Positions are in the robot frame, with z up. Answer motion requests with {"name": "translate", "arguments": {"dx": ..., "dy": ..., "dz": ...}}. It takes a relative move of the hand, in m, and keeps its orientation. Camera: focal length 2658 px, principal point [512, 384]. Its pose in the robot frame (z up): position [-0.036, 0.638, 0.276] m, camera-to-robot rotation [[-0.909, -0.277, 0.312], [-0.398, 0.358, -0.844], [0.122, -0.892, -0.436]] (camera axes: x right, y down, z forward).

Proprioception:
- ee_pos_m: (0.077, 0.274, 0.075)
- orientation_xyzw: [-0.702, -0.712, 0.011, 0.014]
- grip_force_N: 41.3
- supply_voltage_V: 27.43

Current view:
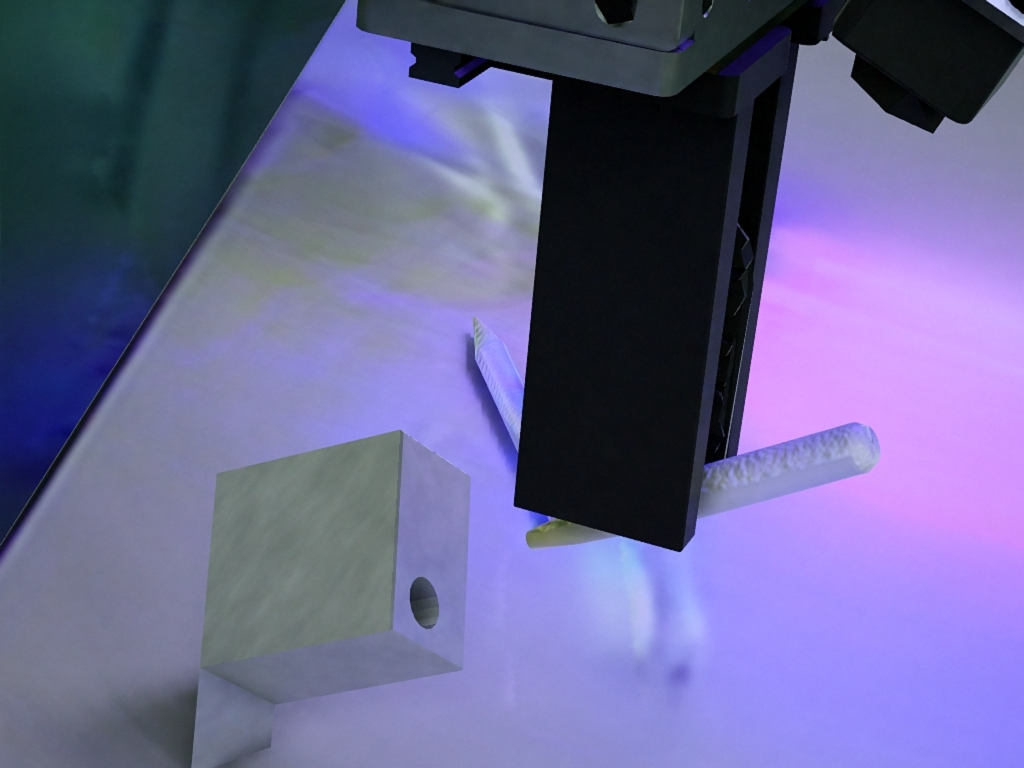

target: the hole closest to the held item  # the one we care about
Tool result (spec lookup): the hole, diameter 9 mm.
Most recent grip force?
41.3 N

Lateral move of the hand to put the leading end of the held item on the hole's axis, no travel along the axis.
{"name": "translate", "arguments": {"dx": -0.004, "dy": 0.000, "dz": -0.006}}

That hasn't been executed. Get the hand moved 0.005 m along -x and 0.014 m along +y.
{"name": "translate", "arguments": {"dx": -0.005, "dy": 0.014, "dz": 0.000}}
